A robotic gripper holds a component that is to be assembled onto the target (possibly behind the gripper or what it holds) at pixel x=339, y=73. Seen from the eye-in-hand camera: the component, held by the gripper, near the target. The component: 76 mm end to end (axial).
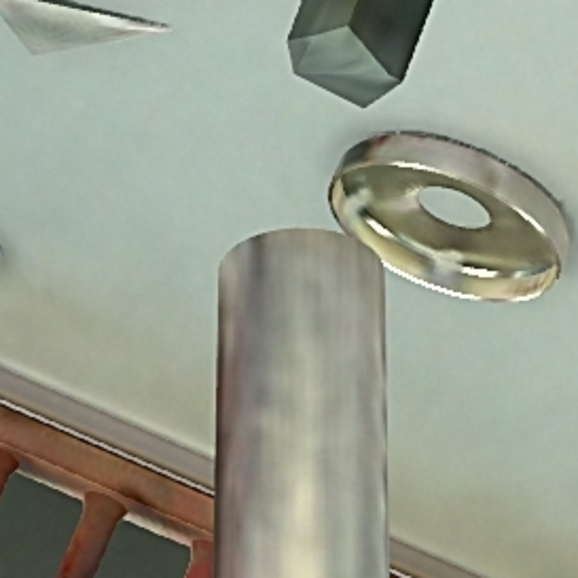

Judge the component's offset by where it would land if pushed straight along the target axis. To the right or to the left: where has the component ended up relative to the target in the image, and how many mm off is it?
To the right, 3.1 mm

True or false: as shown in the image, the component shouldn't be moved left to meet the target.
False

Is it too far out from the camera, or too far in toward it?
Too far out from the camera, 5.8 mm.

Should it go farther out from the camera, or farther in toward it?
Farther in toward the camera, 5.8 mm.

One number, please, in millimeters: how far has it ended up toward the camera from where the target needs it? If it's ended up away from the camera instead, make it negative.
-5.8 mm

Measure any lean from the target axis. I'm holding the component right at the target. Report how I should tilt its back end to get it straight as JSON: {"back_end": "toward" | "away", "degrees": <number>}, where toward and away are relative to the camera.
{"back_end": "away", "degrees": 11.0}

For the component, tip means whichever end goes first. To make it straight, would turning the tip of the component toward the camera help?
Yes

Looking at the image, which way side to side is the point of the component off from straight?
Left
